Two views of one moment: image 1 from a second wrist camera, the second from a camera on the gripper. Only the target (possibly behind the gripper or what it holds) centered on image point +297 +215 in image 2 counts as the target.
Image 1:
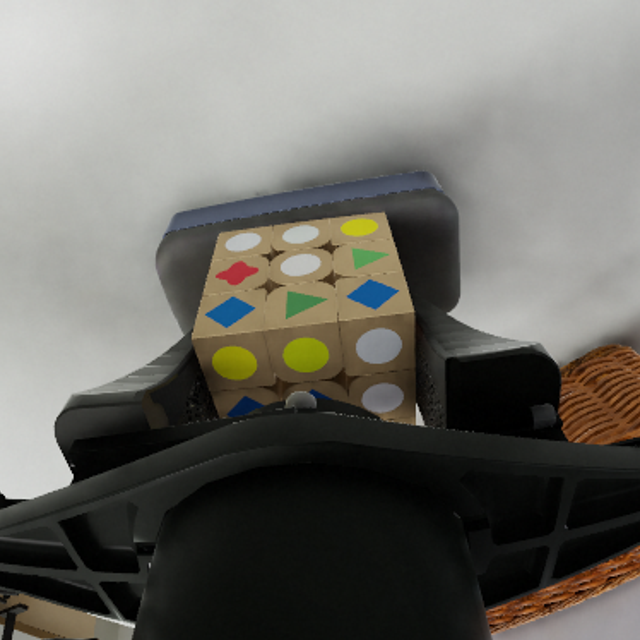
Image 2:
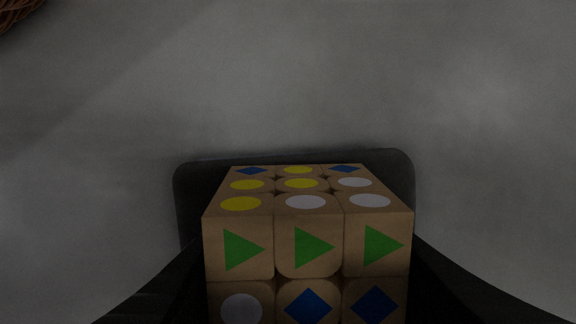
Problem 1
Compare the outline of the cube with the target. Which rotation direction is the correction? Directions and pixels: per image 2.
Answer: Counterclockwise
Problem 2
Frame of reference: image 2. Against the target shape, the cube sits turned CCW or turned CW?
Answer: CW
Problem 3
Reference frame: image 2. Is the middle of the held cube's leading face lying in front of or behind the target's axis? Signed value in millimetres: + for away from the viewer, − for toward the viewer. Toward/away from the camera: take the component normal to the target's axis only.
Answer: +2.4
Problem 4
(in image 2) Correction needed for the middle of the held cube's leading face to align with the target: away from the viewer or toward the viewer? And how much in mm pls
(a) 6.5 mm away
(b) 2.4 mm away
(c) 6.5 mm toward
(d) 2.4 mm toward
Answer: d
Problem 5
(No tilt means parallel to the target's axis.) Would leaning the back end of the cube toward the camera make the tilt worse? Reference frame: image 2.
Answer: No
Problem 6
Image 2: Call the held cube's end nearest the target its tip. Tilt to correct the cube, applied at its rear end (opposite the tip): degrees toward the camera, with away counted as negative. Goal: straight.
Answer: 4.9°
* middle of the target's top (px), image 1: (311, 286)
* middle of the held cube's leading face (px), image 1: (312, 291)
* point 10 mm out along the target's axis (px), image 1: (312, 304)
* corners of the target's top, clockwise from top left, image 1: (148, 257), (456, 203), (458, 313), (193, 355)
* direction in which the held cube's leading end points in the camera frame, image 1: [-0.05, -0.57, 0.82]
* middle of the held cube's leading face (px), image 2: (297, 225)
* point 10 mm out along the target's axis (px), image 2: (298, 223)
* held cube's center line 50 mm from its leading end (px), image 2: (307, 296)
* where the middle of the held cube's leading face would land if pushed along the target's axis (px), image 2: (296, 221)
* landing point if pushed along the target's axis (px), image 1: (311, 281)
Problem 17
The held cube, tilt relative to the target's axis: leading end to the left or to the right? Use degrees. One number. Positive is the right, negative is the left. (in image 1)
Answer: +1.0
